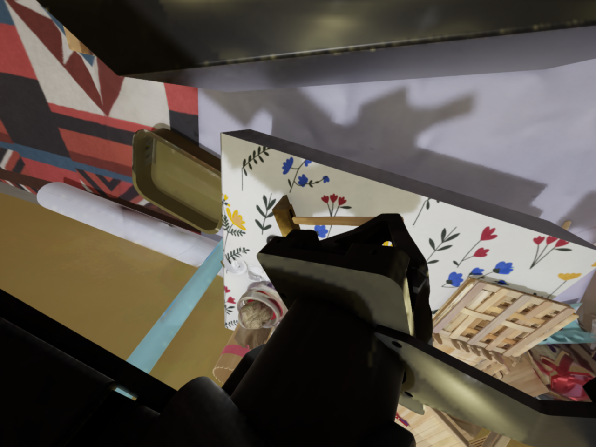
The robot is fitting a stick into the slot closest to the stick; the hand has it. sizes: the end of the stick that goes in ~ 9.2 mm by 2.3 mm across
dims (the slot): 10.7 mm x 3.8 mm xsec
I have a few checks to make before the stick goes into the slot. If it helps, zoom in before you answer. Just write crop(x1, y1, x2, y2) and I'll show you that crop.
crop(250, 180, 350, 280)
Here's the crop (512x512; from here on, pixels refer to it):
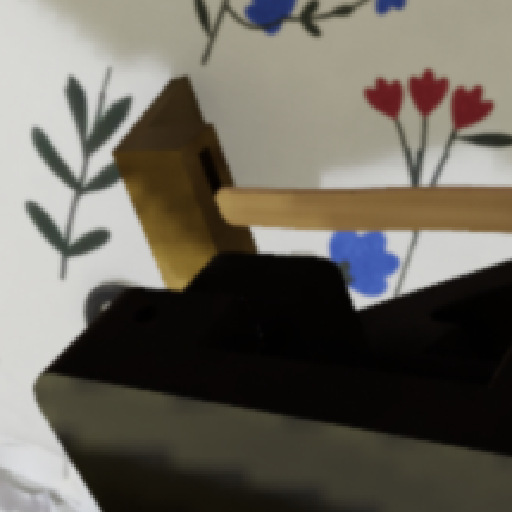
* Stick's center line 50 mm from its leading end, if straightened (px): [419, 208]
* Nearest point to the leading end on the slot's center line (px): [227, 171]
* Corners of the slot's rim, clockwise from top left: [197, 153], [207, 146], [223, 188], [213, 196]
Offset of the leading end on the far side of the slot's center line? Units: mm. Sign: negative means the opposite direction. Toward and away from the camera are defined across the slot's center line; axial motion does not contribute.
-2.0
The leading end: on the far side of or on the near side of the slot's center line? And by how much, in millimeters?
Near side, 2.0 mm
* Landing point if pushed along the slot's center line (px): [204, 206]
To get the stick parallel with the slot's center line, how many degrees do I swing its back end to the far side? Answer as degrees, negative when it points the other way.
0
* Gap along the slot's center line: 5.1 mm
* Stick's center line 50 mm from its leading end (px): [420, 208]
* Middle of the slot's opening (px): [210, 171]
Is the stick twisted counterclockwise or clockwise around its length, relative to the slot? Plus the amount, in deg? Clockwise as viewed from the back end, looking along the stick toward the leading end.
Counterclockwise, 5°
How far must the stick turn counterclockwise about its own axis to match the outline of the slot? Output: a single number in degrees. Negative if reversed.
-5
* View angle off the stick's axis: 49°
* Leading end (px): [221, 206]
